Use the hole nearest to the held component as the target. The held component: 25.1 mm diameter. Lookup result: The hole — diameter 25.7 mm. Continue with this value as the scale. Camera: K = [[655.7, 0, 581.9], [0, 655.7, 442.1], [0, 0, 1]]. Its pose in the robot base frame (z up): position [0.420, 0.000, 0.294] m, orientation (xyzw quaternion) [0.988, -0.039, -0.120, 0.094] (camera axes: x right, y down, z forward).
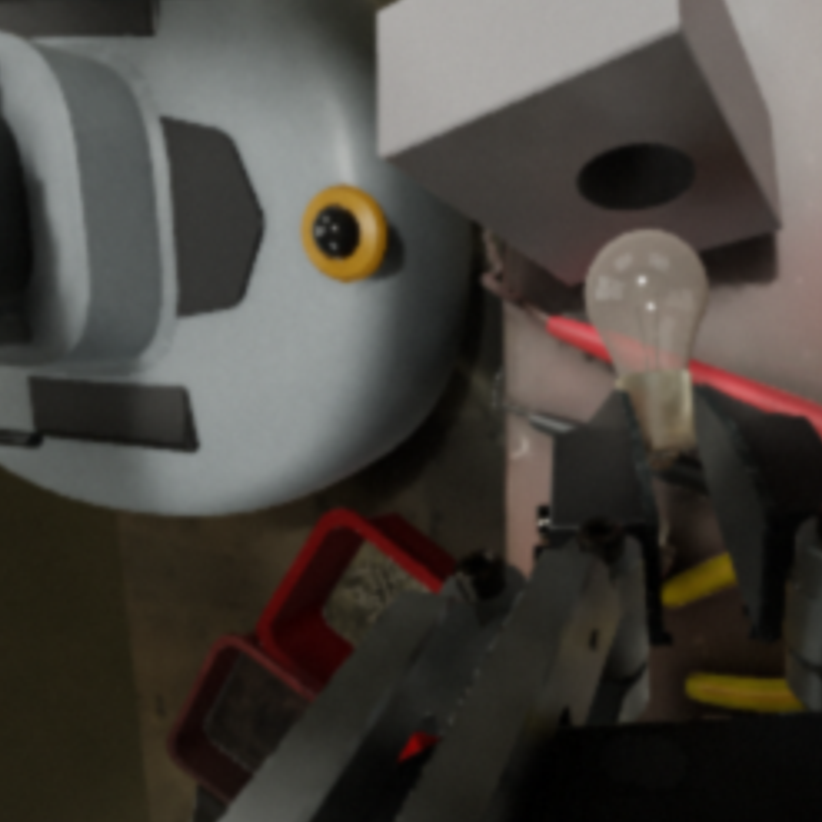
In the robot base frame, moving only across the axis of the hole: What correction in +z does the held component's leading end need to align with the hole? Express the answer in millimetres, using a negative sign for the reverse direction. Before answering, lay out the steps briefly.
Move right ≈ -0.1 mm, along [0.99, -0.01, -0.14]
Move away from the camera ≈ 5.0 mm, along [-0.13, -0.34, -0.93]
z: -0.1 × -0.14 + 5.0 × -0.93 = -4.6 mm
Answer: -4.6
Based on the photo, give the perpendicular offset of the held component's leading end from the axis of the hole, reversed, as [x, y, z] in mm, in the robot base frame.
[-0.8, -1.7, -4.7]
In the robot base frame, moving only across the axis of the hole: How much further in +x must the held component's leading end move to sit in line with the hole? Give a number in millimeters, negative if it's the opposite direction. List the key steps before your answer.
Move right ≈ -0.1 mm, along [0.99, -0.01, -0.14]
Move away from the camera ≈ 5.0 mm, along [-0.13, -0.34, -0.93]
x: -0.1 × 0.99 + 5.0 × -0.13 = -0.7 mm
Answer: -0.7
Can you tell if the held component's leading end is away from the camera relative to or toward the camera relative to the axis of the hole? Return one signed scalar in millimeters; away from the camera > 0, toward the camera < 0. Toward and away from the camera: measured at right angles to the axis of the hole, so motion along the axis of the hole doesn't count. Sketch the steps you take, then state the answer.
Leading end at [640, 233], hole at [636, 180]
Gap along the axis ≈ 15.0 mm
Pushed straight in, it lands at [635, 166]
Its miss has a component of 13.2 px toward the camera
Scale that way ≈ 2.63 px/mm
Offset = 13.2 / 2.63 = 5.0 mm
Answer: -5.0
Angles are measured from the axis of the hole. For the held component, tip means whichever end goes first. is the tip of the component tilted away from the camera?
no
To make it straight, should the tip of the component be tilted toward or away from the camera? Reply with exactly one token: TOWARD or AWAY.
AWAY
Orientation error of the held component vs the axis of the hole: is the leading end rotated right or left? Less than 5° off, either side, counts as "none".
none
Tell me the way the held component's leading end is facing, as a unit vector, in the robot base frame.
[-0.04, 0.98, -0.20]
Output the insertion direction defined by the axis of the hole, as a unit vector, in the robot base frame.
[-0.04, 0.94, -0.34]
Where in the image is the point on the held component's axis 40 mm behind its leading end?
[658, 427]
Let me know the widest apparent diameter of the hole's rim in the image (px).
120 px
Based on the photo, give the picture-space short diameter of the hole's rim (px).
66 px
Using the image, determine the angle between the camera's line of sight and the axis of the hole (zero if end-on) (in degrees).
59°
